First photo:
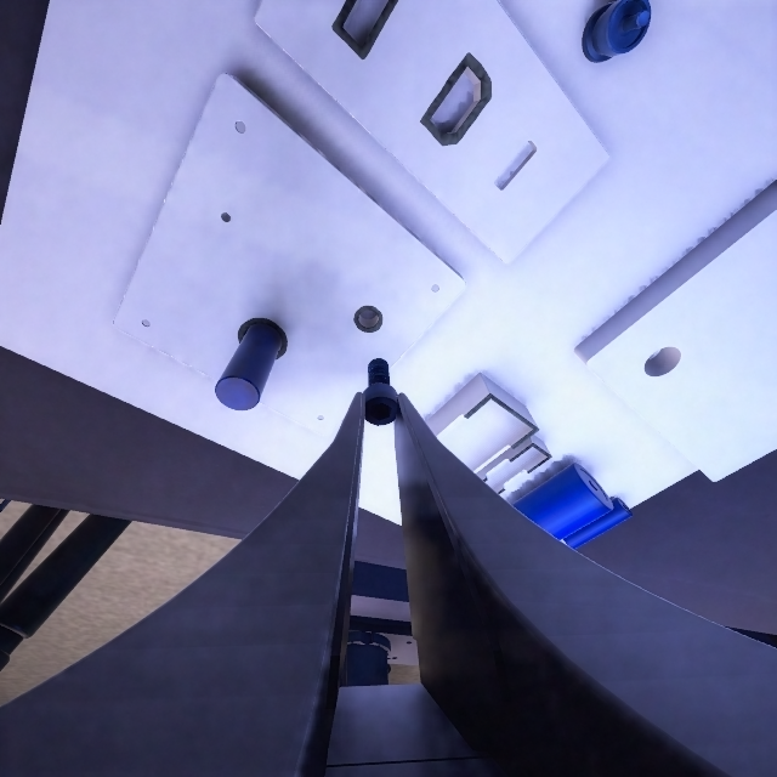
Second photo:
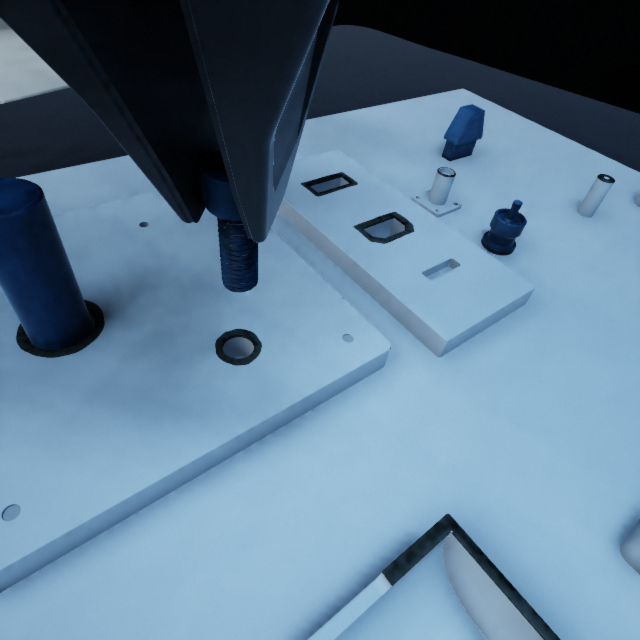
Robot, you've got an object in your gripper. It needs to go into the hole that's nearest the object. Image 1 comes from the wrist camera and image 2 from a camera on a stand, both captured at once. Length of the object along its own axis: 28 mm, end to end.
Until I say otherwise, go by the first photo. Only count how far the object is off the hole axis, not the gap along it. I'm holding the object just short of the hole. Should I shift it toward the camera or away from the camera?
I should shift it toward the camera.

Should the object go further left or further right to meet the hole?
left

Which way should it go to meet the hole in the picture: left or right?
Left
